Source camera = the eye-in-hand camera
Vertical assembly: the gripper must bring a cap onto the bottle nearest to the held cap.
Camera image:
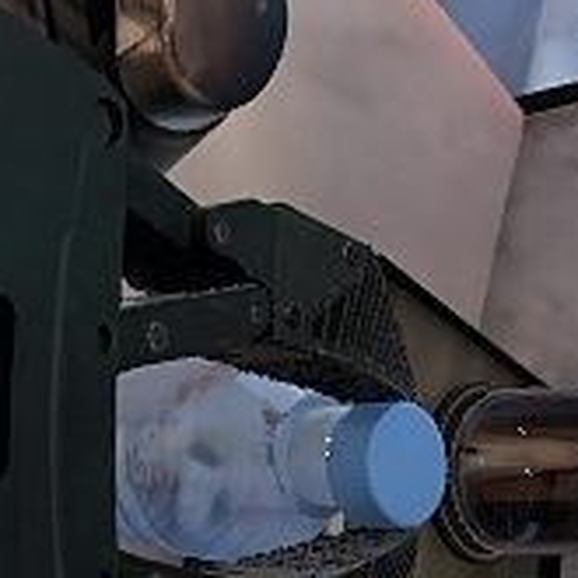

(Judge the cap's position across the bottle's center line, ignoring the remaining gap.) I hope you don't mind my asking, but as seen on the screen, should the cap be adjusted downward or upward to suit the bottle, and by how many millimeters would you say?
Upward, 2 mm
